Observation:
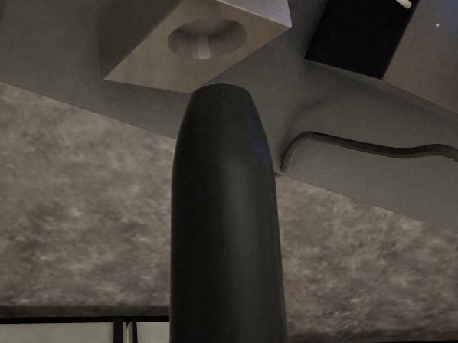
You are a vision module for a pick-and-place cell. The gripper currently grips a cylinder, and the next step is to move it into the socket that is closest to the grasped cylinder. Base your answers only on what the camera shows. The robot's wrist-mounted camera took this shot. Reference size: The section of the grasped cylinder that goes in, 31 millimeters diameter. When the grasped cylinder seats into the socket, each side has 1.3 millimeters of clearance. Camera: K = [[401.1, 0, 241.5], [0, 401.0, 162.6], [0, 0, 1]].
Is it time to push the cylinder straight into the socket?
No. Tilt the cylinder's rear end 5 deg to the right and 7 deg further from the camera, pivoting on its leading end. Shift the cylinder 2 mm to the left. Then guide it straight in.
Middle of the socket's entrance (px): (208, 40)
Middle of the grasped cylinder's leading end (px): (220, 96)
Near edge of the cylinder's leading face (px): (218, 80)
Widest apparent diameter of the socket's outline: 81 px
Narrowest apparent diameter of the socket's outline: 41 px
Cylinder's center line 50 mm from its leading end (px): (225, 219)
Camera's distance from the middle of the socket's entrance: 17.5 cm
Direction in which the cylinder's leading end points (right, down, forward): [-0.05, -0.95, 0.32]
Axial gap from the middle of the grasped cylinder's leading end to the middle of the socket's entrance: 25 mm
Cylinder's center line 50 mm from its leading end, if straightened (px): (237, 220)
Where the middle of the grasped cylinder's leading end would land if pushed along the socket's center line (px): (212, 39)
